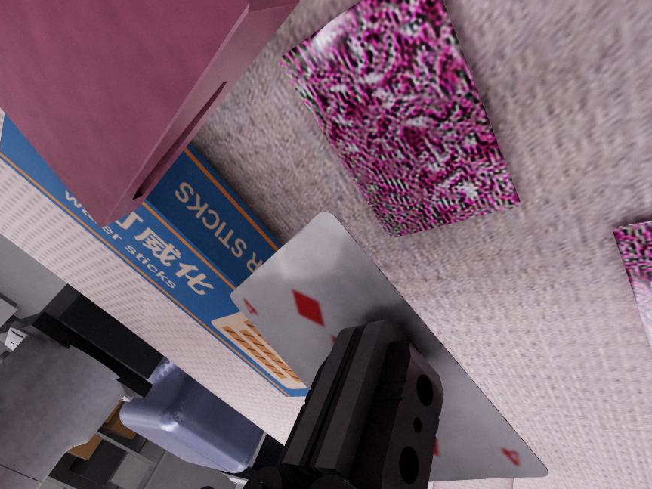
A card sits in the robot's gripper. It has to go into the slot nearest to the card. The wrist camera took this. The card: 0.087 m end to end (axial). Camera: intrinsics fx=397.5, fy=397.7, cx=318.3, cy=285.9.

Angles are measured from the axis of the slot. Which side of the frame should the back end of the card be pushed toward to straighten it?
Left

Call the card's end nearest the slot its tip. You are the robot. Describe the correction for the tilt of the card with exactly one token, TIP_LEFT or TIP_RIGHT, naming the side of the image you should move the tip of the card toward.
TIP_RIGHT

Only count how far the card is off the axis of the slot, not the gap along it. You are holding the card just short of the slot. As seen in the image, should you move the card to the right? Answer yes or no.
No

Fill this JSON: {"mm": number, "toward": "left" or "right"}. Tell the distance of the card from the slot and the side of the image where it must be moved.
{"mm": 4.2, "toward": "left"}

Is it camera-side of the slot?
Yes.

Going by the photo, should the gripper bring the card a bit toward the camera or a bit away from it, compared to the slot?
A bit away from the camera, 6.3 mm.

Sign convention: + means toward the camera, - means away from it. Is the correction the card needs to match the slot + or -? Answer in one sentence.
The correction is -.

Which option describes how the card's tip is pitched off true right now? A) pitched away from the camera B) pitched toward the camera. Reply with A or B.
A
